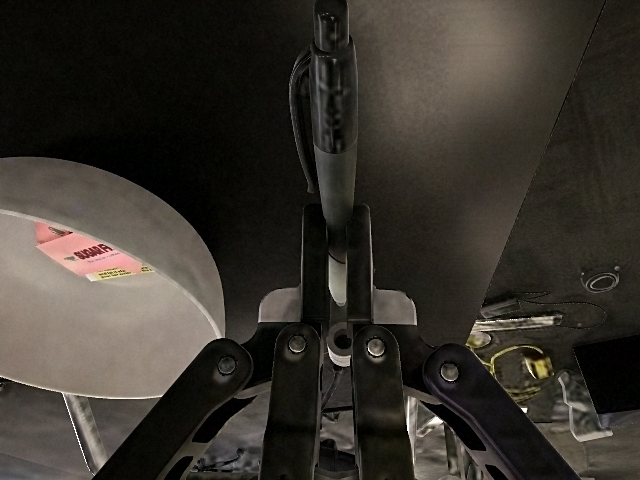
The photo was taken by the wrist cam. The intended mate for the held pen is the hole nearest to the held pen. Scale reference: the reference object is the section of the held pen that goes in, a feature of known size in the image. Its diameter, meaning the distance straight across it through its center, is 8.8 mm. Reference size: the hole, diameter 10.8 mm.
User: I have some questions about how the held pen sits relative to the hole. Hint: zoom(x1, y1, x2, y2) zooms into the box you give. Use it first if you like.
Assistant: zoom(280, 270, 380, 370)
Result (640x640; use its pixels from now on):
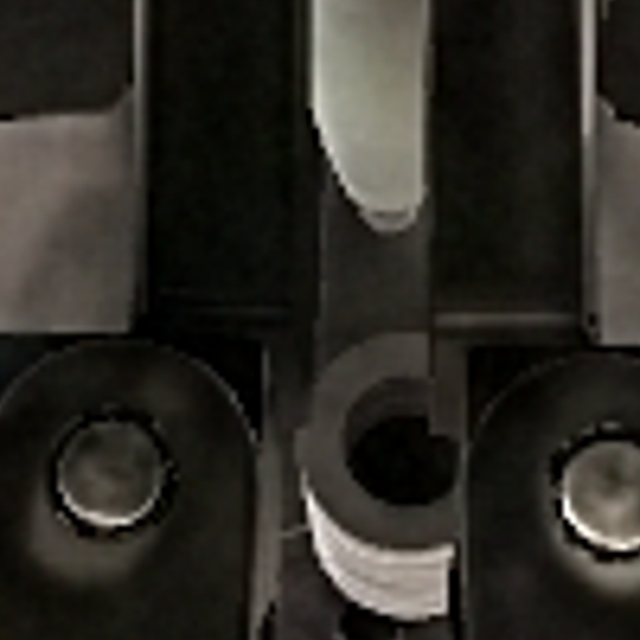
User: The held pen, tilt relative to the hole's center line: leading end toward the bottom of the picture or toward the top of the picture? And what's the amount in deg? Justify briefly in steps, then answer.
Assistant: Leading end at [389, 207]
30 mm back along its center line: [384, 43]
If it were straight, that would be at [385, 76]
The difference has a component of 34.0 px toward the top of the picture
At about 15.14 px/mm, that's 34.0 / 15.14 = 2.2 mm
Its tail end leans asin(2.2 / 30) = 4° that way, so its leading end points toward the bottom of the picture
Final answer: Down, 4 deg
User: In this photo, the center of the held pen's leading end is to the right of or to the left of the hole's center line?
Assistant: Left
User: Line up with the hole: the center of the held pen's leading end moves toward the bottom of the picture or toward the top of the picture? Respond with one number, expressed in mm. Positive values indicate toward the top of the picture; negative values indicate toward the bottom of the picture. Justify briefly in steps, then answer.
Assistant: Leading end at [389, 207], hole at [407, 440]
Gap along the axis ≈ 35.5 mm
Pushed straight in, it lands at [393, 322]
Its miss has a component of 118.0 px toward the top of the picture
Scale that way ≈ 11.95 px/mm
Offset = 118.0 / 11.95 = 9.9 mm
Final answer: -9.9
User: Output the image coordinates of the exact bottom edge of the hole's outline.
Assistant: [408, 507]
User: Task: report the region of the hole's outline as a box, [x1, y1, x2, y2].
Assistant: [341, 375, 473, 507]
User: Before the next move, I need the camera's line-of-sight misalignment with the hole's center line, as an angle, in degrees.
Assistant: 11 deg
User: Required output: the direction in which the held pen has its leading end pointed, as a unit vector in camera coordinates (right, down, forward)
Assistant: [0.05, 0.47, 0.88]
